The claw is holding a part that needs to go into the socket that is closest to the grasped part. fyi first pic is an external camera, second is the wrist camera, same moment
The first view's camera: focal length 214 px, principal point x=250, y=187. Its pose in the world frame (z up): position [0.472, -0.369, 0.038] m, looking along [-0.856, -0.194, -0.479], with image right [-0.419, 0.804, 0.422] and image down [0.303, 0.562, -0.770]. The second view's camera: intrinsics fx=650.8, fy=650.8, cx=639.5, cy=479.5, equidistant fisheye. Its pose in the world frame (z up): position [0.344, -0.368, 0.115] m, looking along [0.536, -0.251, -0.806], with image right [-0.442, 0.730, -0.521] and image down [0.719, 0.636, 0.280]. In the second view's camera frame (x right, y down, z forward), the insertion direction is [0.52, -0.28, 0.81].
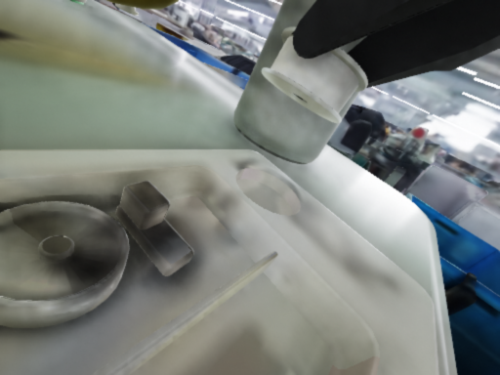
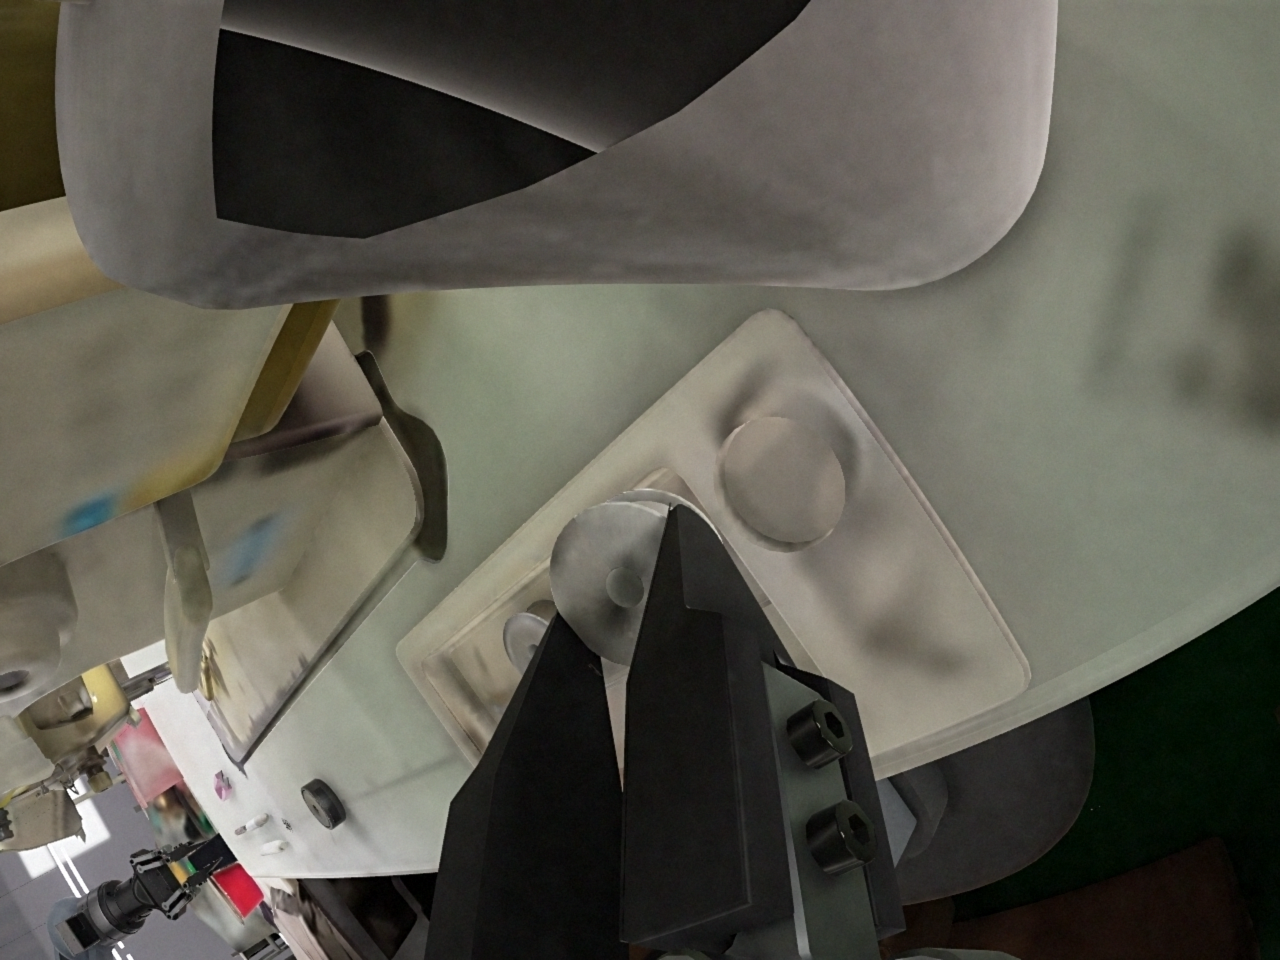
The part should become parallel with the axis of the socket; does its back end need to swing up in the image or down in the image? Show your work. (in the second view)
Leading end at x=652, y=566
10 mm back along its center line: x=625, y=586
If it were straight, that would be at x=618, y=592
The difference has a component of 7.4 px up in the image
At about 5.93 px/mm, that's 7.4 / 5.93 = 1.2 mm
Its back end leans asin(1.2 / 10) = 7° that way, so its leading end points down in the image
Final answer: down
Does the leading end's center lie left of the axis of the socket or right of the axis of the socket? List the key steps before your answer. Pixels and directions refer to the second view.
Leading end at x=652, y=566, socket at x=776, y=486
Gap along the axis ≈ 33.0 mm
Pushed straight in, it lands at x=735, y=502
Its miss has a component of 40.5 px left
Scale that way ≈ 4.76 px/mm
Offset = 40.5 / 4.76 = 8.5 mm
Final answer: left
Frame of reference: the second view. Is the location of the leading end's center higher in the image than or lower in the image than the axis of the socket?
lower
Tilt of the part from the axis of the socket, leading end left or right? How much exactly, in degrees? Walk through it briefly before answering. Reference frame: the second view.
Leading end at x=652, y=566
10 mm back along its center line: x=625, y=586
If it were straight, that would be at x=618, y=592
The difference has a component of 7.3 px right
At about 5.97 px/mm, that's 7.3 / 5.97 = 1.2 mm
Its back end leans asin(1.2 / 10) = 7° that way, so its leading end points left
Final answer: left, 7 degrees
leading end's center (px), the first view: x=299, y=98
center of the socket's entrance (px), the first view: x=268, y=189
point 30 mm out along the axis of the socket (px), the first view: x=313, y=116
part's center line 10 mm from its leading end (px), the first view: x=322, y=63
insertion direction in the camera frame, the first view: [-0.42, 0.77, 0.48]
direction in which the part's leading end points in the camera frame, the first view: [-0.52, 0.79, 0.33]
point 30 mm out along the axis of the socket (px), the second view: x=710, y=542
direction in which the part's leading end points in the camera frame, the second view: [0.41, -0.18, 0.89]
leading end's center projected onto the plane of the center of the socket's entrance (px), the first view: x=249, y=189
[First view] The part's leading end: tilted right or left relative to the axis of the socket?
left
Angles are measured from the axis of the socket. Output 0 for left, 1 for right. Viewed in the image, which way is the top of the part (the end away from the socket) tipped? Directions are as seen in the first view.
1
